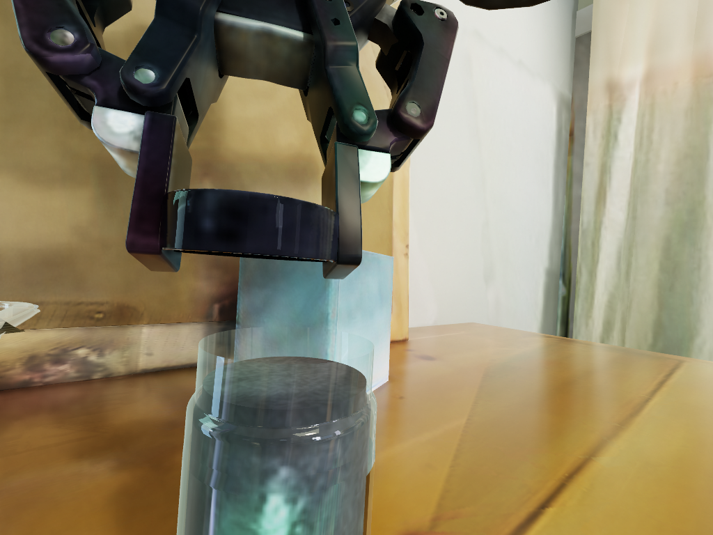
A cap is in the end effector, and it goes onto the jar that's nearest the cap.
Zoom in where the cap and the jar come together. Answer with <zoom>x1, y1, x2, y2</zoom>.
<zoom>10, 70, 440, 500</zoom>
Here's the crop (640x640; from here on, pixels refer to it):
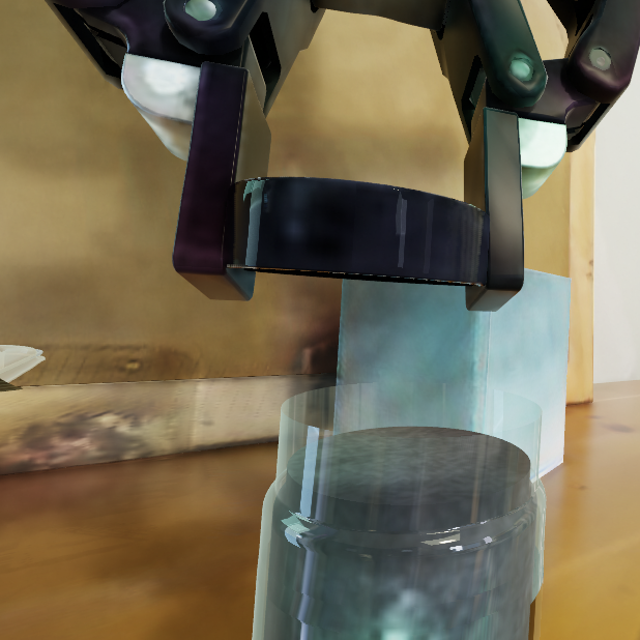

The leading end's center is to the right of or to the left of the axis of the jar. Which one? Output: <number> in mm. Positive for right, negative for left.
-10

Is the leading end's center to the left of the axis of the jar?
yes

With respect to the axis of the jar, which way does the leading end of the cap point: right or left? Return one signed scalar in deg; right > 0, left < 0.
0
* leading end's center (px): (364, 278)

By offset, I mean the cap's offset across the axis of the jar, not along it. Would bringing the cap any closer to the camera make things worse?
No

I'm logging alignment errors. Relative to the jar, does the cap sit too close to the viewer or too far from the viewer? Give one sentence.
It sits too far from the viewer.
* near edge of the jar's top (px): (422, 505)
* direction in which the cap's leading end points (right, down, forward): [-0.06, 1.00, -0.01]

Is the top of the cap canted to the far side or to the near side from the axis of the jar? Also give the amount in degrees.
1° to the near side

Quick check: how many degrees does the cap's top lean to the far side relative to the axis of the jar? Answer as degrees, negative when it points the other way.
-1
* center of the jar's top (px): (415, 456)
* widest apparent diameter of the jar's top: 243 px
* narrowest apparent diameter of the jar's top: 79 px
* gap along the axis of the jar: 28 mm
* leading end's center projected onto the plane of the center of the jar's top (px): (354, 432)
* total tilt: 1°
